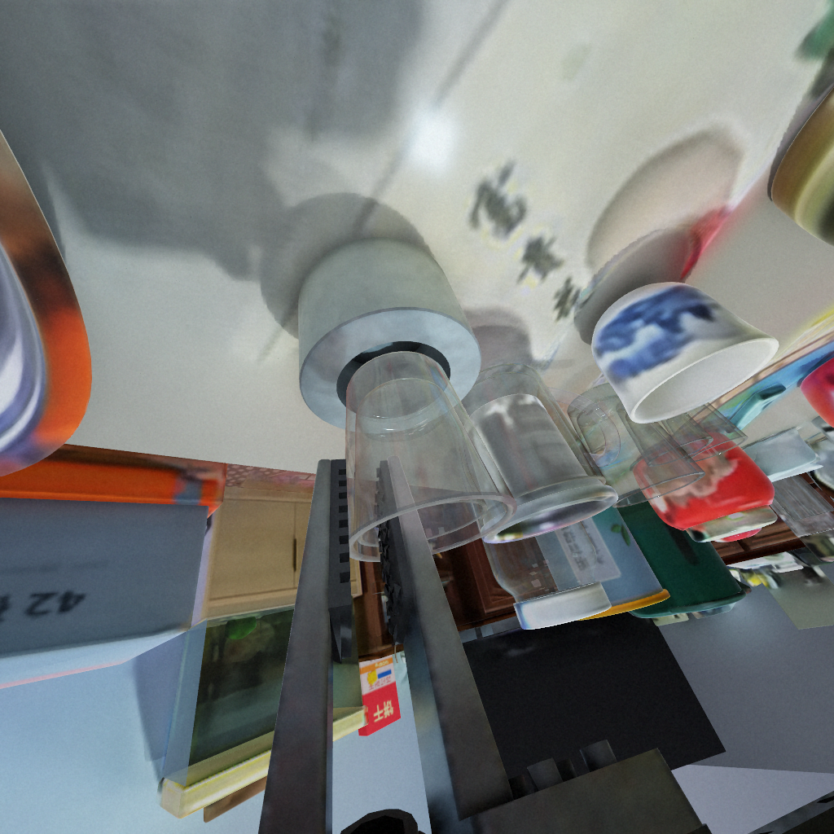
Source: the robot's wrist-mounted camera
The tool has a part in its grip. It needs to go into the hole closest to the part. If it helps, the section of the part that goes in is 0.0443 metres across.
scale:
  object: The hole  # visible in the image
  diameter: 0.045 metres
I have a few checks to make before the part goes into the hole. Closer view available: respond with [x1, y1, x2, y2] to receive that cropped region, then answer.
[240, 240, 620, 620]
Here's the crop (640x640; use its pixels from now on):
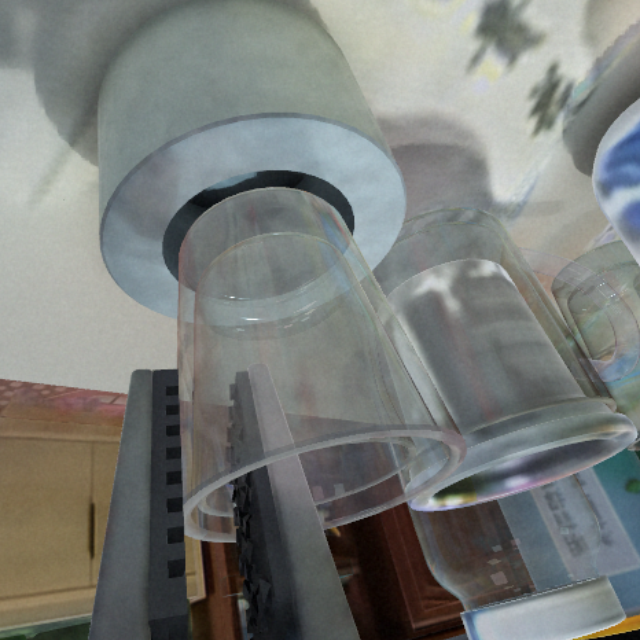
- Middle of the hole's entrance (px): [261, 244]
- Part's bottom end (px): [264, 249]
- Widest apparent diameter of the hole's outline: 195 px
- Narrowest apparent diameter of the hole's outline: 126 px
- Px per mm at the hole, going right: 4.3
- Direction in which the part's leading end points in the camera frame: [-0.22, -0.78, 0.59]
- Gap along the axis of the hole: 3 mm
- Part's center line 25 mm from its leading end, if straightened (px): [287, 344]
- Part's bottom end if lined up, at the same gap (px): [264, 255]
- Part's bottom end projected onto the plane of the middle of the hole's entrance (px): [261, 239]

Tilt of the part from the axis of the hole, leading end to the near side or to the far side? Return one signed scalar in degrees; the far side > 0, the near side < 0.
+3

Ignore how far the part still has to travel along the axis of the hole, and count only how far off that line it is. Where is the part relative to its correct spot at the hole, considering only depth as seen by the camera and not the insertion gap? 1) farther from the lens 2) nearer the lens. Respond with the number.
2

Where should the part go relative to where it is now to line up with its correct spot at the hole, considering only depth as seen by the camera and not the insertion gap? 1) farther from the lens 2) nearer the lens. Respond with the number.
1
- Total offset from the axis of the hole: 2 mm
